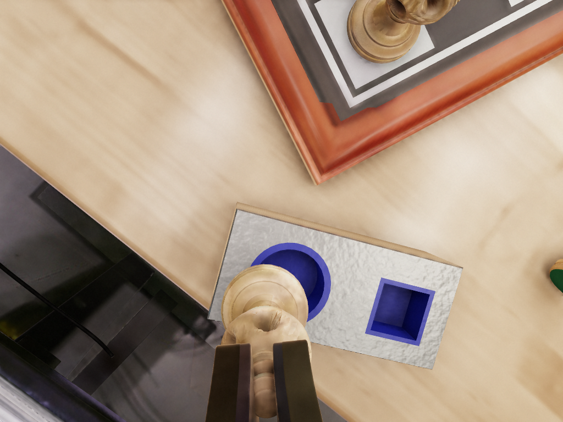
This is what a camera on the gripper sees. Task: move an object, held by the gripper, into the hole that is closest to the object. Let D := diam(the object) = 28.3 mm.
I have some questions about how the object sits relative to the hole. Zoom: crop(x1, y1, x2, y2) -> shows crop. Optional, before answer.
crop(110, 172, 360, 422)
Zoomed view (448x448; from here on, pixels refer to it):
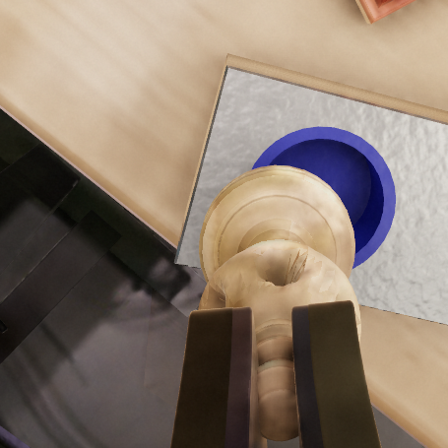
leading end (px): (277, 238)
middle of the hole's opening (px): (320, 202)
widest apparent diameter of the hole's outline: 130 px
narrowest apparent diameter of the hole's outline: 125 px
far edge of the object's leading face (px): (299, 309)
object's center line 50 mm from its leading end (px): (275, 342)
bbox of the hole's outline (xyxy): [255, 139, 383, 265]
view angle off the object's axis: 14.4°
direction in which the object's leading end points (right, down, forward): [-0.04, -0.03, 1.00]
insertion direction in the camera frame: [-0.10, -0.09, 0.99]
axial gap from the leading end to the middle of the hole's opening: 27 mm
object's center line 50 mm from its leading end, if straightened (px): (301, 365)
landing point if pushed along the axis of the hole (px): (270, 201)
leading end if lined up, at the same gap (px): (336, 240)
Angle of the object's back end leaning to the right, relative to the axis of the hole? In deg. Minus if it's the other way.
-2.5
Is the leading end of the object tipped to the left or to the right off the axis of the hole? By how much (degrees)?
right, 2.5°
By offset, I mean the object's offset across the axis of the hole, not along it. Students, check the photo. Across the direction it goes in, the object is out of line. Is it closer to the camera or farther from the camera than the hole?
Closer
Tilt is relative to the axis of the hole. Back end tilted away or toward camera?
toward
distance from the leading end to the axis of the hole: 11 mm
